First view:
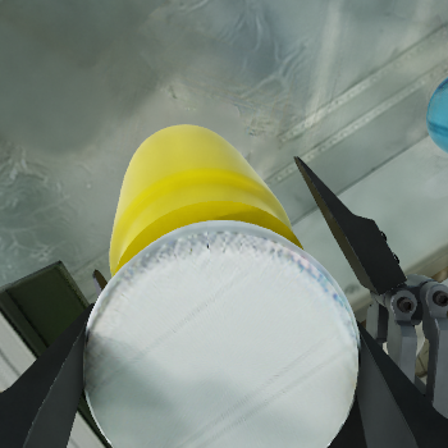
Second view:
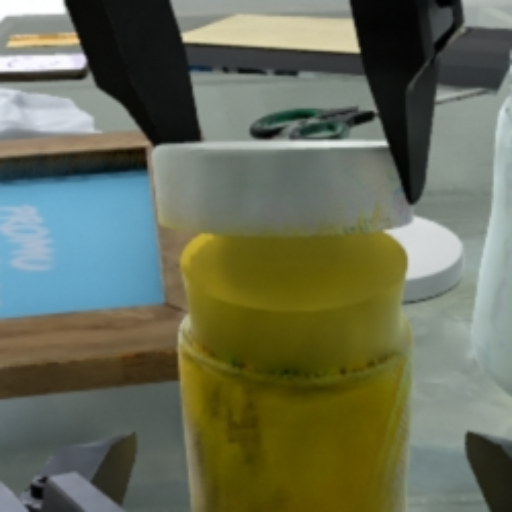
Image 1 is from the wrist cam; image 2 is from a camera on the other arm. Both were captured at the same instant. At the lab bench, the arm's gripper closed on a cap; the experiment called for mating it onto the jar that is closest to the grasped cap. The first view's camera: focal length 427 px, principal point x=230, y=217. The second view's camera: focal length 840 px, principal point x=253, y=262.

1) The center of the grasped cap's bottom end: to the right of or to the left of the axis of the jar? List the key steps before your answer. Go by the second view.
Leading end at x=285, y=219, jar at x=293, y=256
Gap along the axis ≈ 11.2 mm
Pushed straight on, it lands at x=285, y=263
Its miss has a component of 8.1 px to the left
Scale that way ≈ 4.26 px/mm
Offset = 8.1 / 4.26 = 1.9 mm
Final answer: Left
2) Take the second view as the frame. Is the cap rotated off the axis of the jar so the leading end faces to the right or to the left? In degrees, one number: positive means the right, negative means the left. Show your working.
Leading end at x=285, y=219
10 mm back along its center line: x=284, y=174
If it were straight, that would be at x=284, y=177
The difference has a component of 0.0 px to the left
At about 4.48 px/mm, that's 0.0 / 4.48 = 0.0 mm
Its tail end leans asin(0.0 / 10) = 0° that way
Final answer: 0
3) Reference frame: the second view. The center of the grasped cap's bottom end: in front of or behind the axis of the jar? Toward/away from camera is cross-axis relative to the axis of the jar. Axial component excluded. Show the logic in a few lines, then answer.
The second view: leading end at x=285, y=219, jar at x=293, y=256
The first view: leading end at x=222, y=335, jar at x=215, y=296
Let g be the gap along the axis, d the offset away from the second view's camera, and s the offset to the right in the second view
s ≈ -1.9 mm
In the second view it looks 8.4 mm out along the axis: 0.9 g + 0.43 d = 8.4
In the first view it looks 9.5 mm out along the axis: 0.52 g - 0.83 d - 0.21 s = 9.5
Solving: g = 11.2 mm, d = -3.9 mm
Final answer: In front
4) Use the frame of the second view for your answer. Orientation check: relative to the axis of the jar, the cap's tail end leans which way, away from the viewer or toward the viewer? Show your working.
If it were straight, the cap would be seen about 67° from end-on
It's seen about 83° from end-on
Its tail end leans 83 - 67 = 16° away from the viewer, so its leading end points toward the viewer
Final answer: Away
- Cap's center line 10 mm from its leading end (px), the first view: x=223, y=352
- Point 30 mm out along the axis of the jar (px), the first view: x=235, y=373
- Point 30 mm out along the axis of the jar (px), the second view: x=293, y=133
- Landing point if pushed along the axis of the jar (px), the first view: x=215, y=311
